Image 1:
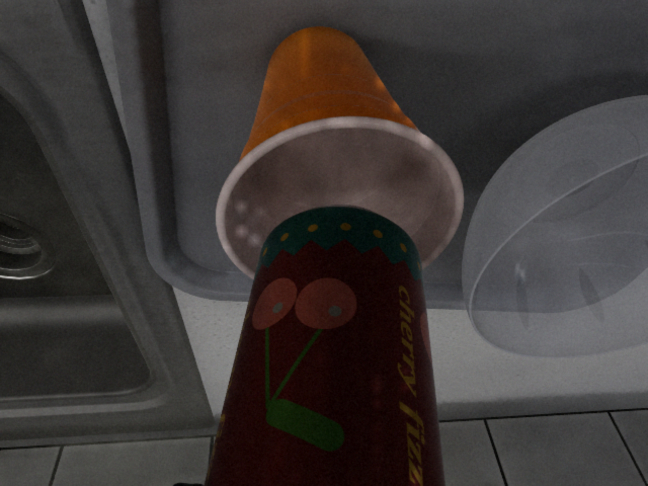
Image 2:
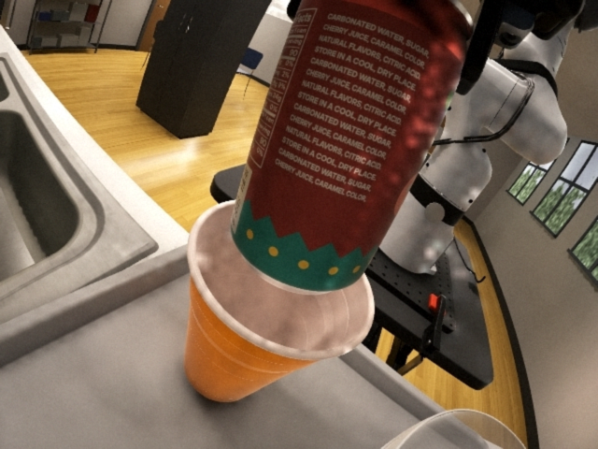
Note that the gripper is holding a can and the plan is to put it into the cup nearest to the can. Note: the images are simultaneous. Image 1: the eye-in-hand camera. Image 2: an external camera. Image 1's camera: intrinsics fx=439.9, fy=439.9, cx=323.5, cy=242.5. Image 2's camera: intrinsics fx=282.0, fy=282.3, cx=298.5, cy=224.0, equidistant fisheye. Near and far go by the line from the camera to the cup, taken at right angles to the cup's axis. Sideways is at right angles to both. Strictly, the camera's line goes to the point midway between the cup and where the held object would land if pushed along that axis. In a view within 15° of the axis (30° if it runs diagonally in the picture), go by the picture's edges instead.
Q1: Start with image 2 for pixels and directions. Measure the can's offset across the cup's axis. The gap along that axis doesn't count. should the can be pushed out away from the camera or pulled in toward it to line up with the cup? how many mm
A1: pushed out away from the camera, 4.4 mm

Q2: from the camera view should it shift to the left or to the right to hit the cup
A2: to the right

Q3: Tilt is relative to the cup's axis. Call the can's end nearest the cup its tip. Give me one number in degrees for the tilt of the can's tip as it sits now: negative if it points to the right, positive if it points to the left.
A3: -9°

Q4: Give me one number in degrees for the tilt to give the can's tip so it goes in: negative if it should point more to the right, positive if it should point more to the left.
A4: +9°

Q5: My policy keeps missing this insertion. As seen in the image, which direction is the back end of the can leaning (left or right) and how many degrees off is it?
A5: Left, 9 degrees

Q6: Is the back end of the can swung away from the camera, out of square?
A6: Yes
